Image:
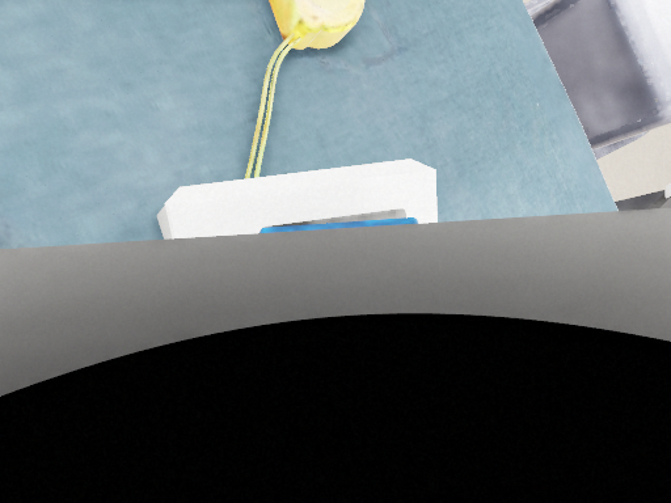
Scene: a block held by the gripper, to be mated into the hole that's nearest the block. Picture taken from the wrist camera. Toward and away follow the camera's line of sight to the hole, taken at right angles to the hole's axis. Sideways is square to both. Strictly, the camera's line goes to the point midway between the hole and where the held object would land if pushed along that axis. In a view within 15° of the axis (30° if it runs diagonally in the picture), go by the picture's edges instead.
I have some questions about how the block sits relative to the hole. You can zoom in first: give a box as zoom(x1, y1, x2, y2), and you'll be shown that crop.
zoom(180, 80, 520, 420)
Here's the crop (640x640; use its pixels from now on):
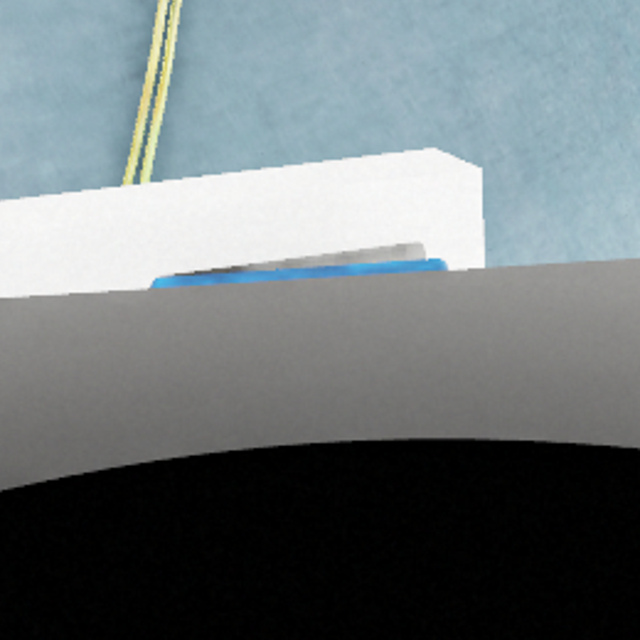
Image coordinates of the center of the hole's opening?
x=303, y=385
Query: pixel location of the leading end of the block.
x=308, y=393
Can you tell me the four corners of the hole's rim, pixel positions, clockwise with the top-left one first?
x=151, y=276, x=424, y=240, x=438, y=482, x=189, y=522
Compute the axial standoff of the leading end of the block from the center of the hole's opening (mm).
12.4 mm
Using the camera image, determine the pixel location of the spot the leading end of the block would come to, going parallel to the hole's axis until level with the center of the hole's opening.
x=300, y=373
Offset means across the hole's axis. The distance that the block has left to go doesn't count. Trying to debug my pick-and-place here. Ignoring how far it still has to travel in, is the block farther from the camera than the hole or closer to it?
Closer
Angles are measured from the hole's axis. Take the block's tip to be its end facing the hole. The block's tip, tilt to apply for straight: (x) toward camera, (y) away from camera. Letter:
y
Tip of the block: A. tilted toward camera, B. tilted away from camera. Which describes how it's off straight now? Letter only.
A
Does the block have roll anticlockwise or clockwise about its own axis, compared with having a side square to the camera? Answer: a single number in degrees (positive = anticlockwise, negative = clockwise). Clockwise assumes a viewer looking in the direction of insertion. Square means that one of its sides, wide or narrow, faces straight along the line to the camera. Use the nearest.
3
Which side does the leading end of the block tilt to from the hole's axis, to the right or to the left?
Right
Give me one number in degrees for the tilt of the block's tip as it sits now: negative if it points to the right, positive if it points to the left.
-12°
